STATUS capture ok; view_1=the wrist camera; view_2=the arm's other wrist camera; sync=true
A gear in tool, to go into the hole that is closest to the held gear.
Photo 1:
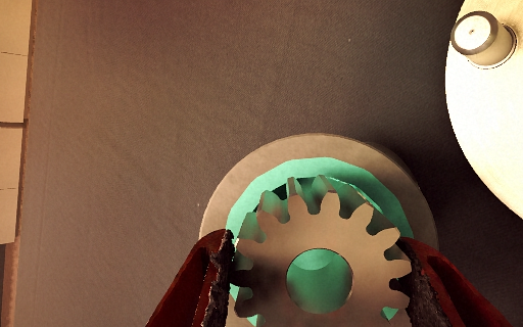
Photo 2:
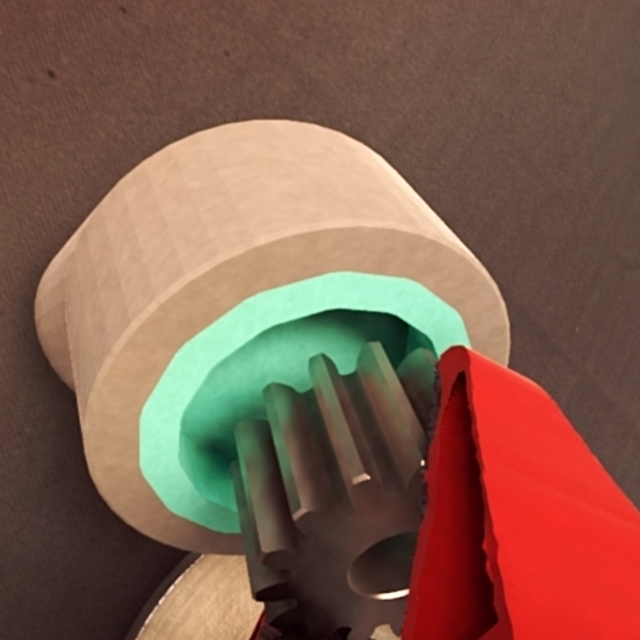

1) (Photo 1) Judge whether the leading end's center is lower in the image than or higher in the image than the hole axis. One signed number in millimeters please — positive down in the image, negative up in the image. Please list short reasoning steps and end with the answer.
Leading end at (310, 244), hole at (316, 253)
Gap along the axis ≈ 6.5 mm
Pushed straight in, it lands at (309, 240)
Its miss has a component of 12.3 px up in the image
Scale that way ≈ 3.21 px/mm
Offset = 12.3 / 3.21 = 3.8 mm
Final answer: -3.8
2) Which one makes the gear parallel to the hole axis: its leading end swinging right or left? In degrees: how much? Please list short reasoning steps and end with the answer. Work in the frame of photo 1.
Leading end at (310, 244)
20 mm back along its center line: (317, 272)
If it were straight, that would be at (317, 261)
The difference has a component of 0.1 px right
At about 4.15 px/mm, that's 0.1 / 4.15 = 0.0 mm
Its tail end leans asin(0.0 / 20) = 0° that way
Final answer: 0°
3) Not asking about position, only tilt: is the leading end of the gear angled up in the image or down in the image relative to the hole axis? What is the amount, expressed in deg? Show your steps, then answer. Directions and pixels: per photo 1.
Leading end at (310, 244)
20 mm back along its center line: (317, 272)
If it were straight, that would be at (317, 261)
The difference has a component of 11.2 px down in the image
At about 4.15 px/mm, that's 11.2 / 4.15 = 2.7 mm
Its tail end leans asin(2.7 / 20) = 8° that way, so its leading end points up in the image
Final answer: 8° up
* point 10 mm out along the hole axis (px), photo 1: (319, 260)
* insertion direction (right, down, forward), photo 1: [0.06, 0.02, 1.00]
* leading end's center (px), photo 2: (356, 445)
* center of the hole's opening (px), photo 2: (318, 425)
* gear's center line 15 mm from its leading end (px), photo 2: (380, 511)
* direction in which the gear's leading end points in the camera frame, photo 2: [-0.25, -0.69, 0.68]
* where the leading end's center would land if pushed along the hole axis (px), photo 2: (342, 419)
